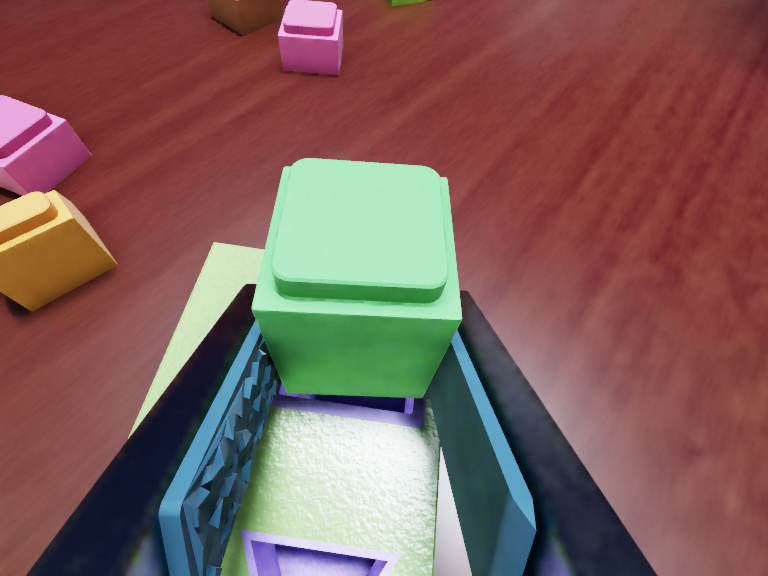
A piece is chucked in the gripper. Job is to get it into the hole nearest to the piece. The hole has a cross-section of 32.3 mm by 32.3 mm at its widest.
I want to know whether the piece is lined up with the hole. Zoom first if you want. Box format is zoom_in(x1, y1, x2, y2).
zoom_in(210, 100, 540, 430)
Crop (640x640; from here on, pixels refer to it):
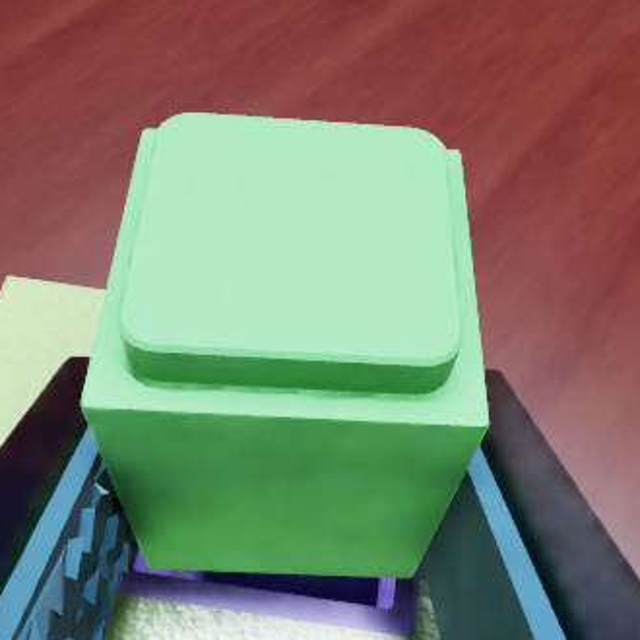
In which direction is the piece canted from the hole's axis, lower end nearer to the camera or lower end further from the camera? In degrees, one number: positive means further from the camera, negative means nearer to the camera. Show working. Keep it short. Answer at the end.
If it were straight, the piece would be seen about 23° from end-on
It's seen about 26° from end-on
Its top leans 26 - 23 = 3° further from the camera, so its lower end points nearer to the camera
Final answer: -3
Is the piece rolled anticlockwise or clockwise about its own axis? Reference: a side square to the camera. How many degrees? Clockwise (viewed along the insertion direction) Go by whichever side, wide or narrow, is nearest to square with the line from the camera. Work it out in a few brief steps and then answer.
Across its lower end, its midline runs from (164, 447) to (408, 459)
Square to the camera, that would run from (164, 449) to (408, 458)
So it's rolled about 1° clockwise
Final answer: Clockwise, 1°
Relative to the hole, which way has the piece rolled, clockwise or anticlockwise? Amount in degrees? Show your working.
Across its lower end, its midline runs from (164, 447) to (408, 459)
Matched to the hole, that would run from (167, 435) to (408, 471)
So it's rolled about 6° anticlockwise
Final answer: Anticlockwise, 6°
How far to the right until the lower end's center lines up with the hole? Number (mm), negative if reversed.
-0.4
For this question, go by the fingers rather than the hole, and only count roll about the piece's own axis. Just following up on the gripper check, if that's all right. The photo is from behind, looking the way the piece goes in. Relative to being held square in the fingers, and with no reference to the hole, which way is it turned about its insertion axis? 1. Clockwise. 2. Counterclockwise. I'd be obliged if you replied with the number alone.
1
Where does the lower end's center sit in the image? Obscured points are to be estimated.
(287, 453)
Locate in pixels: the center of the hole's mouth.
(284, 468)
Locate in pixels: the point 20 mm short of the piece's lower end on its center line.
(291, 371)
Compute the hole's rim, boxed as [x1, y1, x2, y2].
[132, 349, 413, 609]
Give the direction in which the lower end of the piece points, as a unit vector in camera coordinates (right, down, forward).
[-0.07, 0.54, 0.84]
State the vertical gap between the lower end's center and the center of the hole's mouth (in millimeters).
3.6 mm
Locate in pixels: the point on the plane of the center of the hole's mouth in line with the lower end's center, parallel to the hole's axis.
(287, 464)
